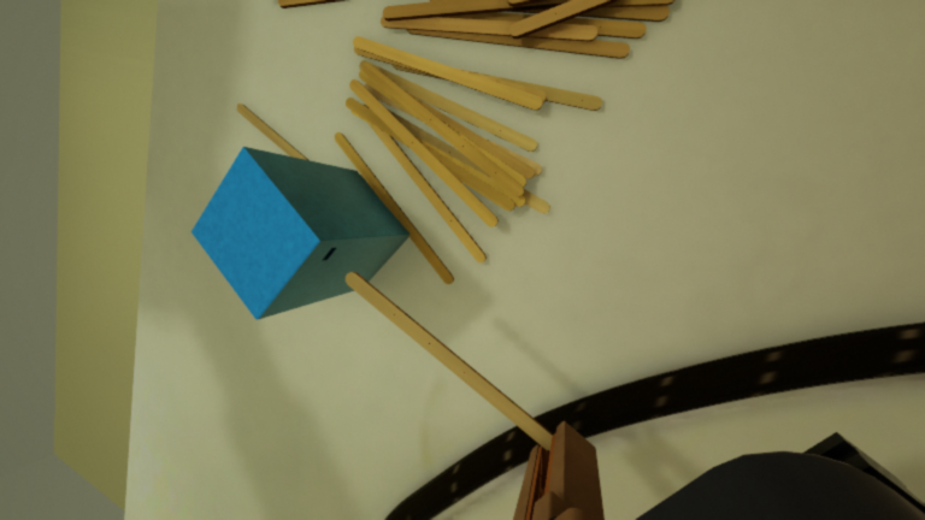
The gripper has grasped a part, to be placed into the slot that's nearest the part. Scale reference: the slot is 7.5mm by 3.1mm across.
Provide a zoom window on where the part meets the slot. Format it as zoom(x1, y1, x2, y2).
zoom(270, 210, 410, 350)
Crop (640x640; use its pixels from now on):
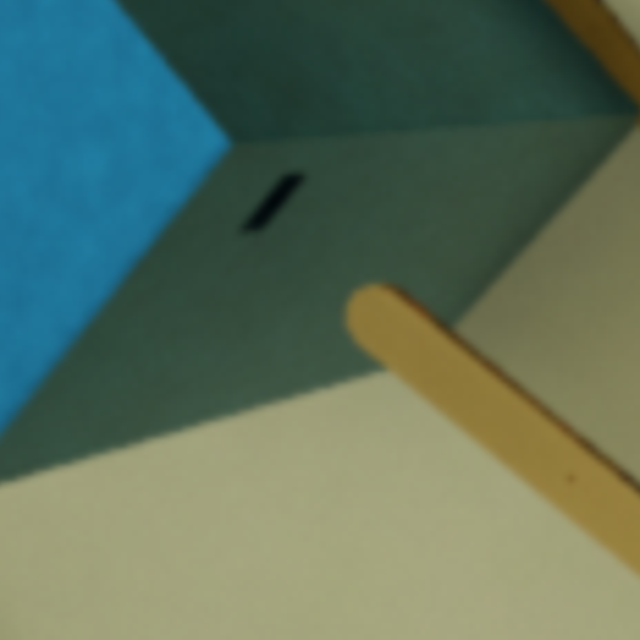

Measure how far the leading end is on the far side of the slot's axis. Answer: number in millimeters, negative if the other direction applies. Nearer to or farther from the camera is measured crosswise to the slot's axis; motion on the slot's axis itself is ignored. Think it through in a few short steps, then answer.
Leading end at (355, 296), slot at (273, 202)
Gap along the axis ≈ 12.7 mm
Pushed straight in, it lands at (263, 185)
Its miss has a component of 20.0 px closer to the camera
Scale that way ≈ 4.77 px/mm
Offset = 20.0 / 4.77 = 4.2 mm
=> -4.2

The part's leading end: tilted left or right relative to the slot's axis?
left
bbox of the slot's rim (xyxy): [236, 172, 309, 233]
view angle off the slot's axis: 67 degrees
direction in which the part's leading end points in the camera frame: [-0.78, -0.62, 0.10]
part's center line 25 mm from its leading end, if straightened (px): (543, 525)
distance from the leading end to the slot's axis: 4.2 mm
